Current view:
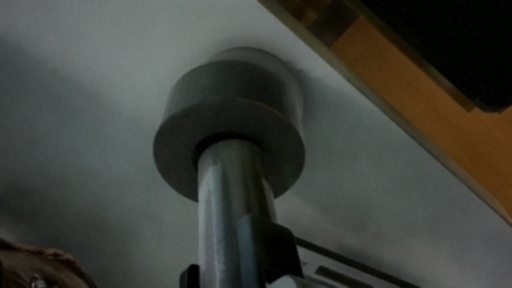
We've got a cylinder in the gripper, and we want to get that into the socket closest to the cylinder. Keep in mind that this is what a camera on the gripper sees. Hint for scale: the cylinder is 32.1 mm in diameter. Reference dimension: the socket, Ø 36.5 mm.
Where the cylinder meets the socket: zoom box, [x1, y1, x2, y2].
[170, 110, 320, 260]
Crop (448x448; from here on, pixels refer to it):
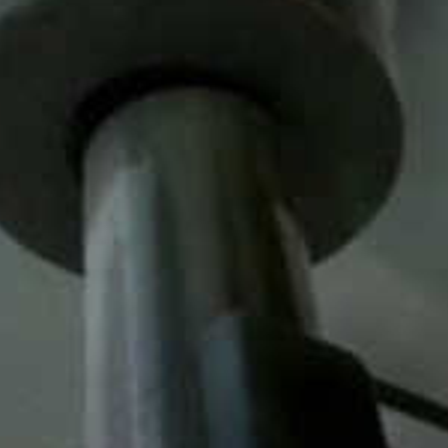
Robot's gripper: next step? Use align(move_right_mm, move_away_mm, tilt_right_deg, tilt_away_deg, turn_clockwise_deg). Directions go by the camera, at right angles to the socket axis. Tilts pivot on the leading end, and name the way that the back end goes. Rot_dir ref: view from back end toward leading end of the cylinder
align(-1.6, 1.8, -7, 0, 0)
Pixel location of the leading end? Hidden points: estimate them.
(186, 161)
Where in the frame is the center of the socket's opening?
(176, 152)
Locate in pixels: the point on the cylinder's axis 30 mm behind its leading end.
(202, 311)
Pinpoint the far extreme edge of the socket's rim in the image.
(171, 228)
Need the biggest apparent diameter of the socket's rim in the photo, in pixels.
225 px
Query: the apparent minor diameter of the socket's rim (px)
163 px
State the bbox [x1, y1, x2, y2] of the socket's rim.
[64, 65, 288, 228]
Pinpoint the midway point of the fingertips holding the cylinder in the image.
(193, 417)
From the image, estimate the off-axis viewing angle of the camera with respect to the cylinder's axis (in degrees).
44°
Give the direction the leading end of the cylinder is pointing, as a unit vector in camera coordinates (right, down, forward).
[-0.12, -0.66, 0.74]
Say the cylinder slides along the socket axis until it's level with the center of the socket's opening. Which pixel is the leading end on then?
(187, 144)
